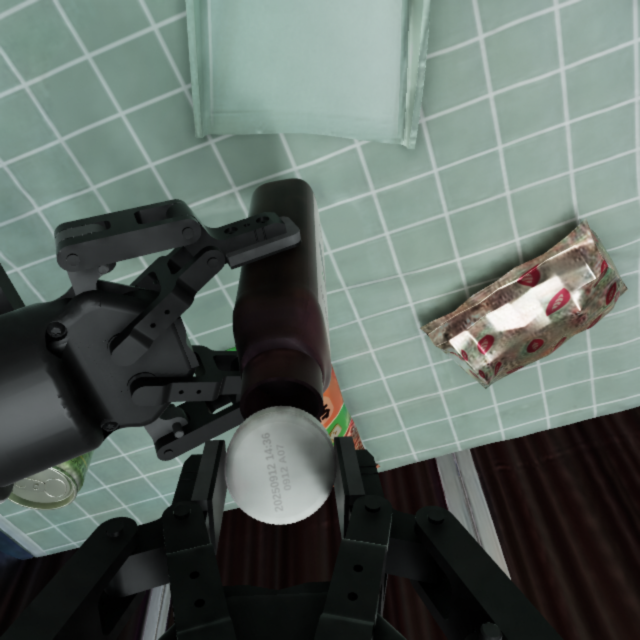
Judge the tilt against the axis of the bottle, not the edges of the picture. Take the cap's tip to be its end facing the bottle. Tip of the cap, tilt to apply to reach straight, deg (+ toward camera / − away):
38.6°

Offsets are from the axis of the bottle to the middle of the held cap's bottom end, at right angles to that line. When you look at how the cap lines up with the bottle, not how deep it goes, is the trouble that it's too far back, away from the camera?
Yes

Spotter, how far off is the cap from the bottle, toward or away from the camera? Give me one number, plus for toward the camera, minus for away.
-5 mm

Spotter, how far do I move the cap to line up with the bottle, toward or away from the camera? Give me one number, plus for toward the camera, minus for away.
+5 mm
